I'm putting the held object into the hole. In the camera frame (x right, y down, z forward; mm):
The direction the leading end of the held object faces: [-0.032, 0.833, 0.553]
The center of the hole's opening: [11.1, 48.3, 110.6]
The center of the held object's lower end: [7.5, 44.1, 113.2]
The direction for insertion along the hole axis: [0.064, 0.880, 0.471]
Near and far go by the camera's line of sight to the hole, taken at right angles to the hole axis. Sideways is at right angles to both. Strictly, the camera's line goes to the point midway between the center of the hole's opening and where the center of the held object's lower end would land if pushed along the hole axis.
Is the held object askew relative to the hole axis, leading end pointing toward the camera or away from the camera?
away
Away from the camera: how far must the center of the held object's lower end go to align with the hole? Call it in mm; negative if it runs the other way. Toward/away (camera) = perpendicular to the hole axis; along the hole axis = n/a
-4.2
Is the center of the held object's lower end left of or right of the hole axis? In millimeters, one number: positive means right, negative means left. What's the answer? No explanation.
-3.6
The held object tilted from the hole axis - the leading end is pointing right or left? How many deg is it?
6° left
